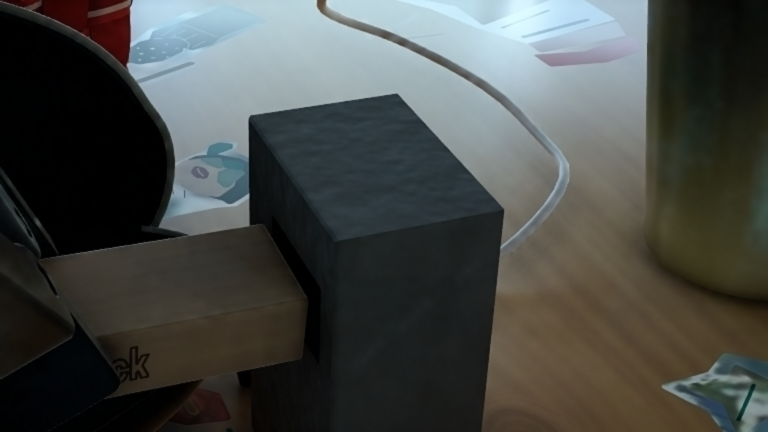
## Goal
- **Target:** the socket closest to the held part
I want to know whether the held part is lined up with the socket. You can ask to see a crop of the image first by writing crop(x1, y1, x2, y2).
crop(0, 22, 410, 432)
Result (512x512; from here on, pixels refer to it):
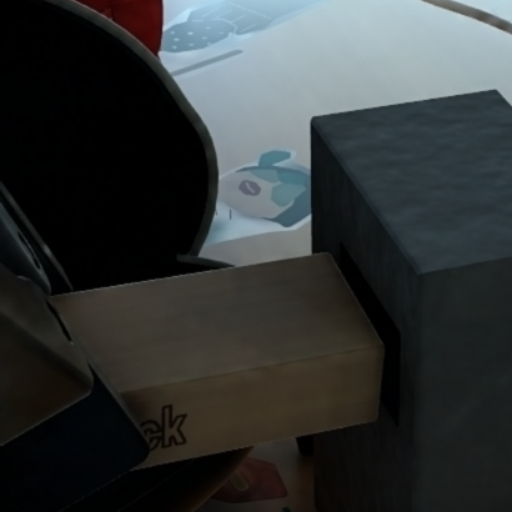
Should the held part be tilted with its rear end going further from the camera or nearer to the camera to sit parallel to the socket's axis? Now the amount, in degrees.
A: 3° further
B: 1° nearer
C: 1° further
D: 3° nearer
A
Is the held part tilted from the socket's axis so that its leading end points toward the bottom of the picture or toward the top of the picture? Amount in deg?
1° down
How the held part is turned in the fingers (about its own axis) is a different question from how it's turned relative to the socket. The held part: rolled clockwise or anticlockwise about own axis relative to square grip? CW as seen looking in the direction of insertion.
Anticlockwise
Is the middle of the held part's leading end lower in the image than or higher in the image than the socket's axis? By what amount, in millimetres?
0.1 mm higher
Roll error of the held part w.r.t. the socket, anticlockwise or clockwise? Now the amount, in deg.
5° clockwise
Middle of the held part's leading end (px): [353, 334]
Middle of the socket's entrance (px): [368, 332]
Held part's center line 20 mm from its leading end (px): [228, 357]
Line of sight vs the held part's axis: 72°
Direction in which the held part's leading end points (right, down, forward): [0.91, -0.15, 0.39]
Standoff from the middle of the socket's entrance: 2.5 mm
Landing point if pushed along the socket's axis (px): [368, 331]
